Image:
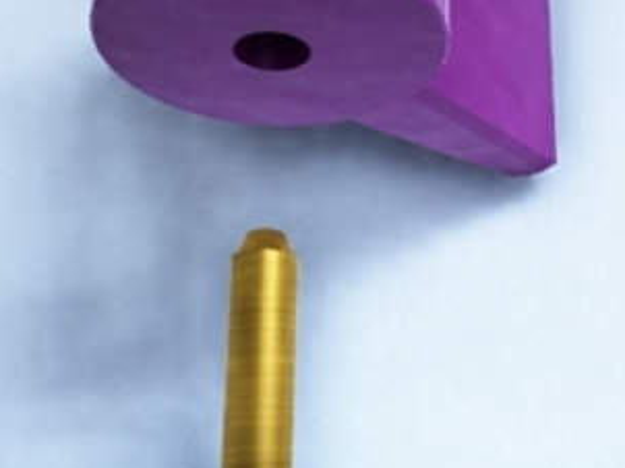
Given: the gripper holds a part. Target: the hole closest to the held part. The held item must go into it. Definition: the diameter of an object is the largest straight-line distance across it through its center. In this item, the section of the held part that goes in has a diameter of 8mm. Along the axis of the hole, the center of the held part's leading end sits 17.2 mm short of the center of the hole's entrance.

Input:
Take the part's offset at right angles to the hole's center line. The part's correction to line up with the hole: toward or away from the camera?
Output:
Toward
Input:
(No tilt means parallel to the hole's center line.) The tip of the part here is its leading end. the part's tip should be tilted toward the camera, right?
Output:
yes
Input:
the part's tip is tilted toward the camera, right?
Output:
no
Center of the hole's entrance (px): (272, 51)
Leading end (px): (266, 233)
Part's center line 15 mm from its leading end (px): (261, 357)
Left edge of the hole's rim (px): (232, 49)
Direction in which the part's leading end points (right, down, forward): [0.01, -0.96, 0.27]
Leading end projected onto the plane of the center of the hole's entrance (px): (270, 100)
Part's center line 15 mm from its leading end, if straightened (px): (262, 358)
